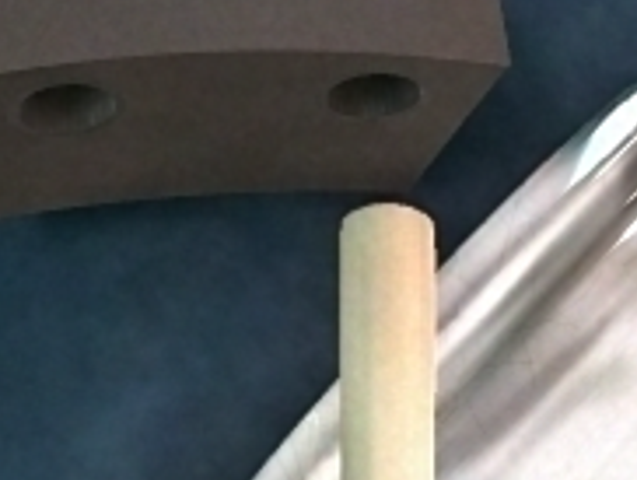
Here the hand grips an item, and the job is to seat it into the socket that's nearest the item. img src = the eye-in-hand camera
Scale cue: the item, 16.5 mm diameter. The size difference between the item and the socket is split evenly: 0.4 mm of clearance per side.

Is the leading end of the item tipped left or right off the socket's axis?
Right

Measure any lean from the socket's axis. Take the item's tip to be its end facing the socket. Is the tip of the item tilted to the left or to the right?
The tip is tilted to the right.

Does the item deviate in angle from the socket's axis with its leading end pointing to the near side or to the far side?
Near side

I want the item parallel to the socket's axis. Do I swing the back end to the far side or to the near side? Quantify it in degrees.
Near side, 4 degrees

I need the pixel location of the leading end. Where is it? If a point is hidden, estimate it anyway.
(387, 212)

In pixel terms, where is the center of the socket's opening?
(373, 96)

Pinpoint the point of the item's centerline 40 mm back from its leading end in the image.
(387, 428)

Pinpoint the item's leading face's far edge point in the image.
(388, 223)

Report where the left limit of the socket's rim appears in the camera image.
(325, 101)

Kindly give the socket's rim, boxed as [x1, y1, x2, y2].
[325, 73, 421, 117]

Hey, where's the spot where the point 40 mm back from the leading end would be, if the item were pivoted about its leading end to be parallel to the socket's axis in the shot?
(407, 427)

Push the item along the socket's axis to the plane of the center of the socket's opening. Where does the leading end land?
(375, 101)
